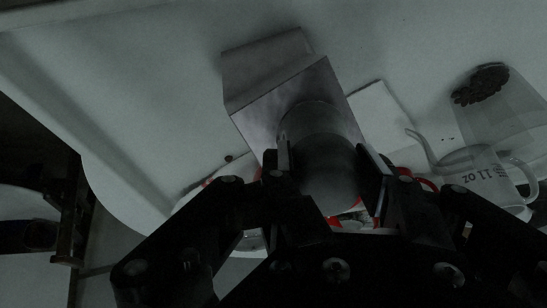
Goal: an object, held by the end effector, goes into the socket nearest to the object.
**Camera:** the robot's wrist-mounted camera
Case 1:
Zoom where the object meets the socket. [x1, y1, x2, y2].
[260, 50, 450, 240]
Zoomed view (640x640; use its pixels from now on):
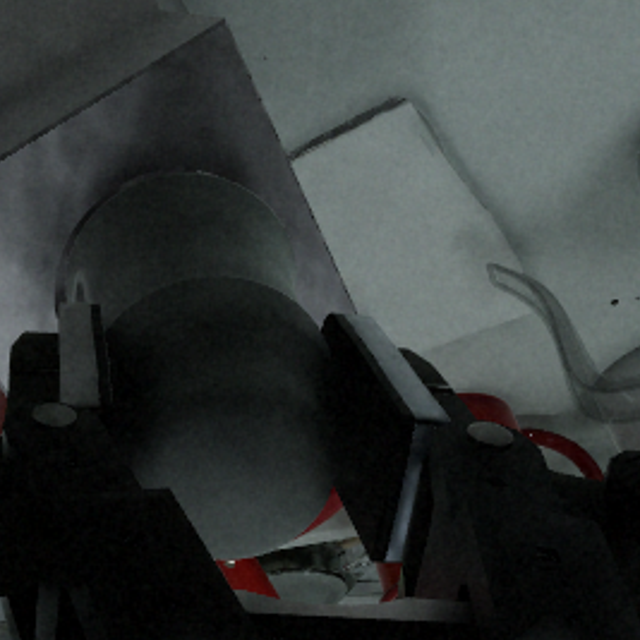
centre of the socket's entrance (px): (169, 287)
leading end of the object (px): (179, 281)
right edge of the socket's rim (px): (279, 279)
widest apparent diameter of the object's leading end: 230 px
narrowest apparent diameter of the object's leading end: 207 px
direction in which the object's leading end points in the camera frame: [0.01, -0.45, 0.89]
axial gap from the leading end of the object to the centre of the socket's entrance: 0.0091 m
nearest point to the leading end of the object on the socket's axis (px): (185, 300)
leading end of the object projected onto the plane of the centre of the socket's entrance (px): (163, 268)
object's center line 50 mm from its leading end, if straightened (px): (292, 371)
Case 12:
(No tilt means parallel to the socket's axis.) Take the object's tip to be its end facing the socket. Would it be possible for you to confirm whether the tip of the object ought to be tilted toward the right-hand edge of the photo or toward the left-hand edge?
It ought to be tilted toward the left-hand edge.
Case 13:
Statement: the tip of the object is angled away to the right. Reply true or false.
true
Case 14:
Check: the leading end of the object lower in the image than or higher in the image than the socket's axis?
higher
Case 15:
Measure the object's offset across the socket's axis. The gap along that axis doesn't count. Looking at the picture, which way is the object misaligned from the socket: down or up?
Up
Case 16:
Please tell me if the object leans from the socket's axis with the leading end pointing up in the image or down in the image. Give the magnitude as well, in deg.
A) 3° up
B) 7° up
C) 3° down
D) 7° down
B
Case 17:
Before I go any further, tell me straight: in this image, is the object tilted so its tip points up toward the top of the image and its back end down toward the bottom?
Yes
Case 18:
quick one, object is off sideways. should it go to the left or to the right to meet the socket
to the right
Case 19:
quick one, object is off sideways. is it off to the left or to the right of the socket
to the left
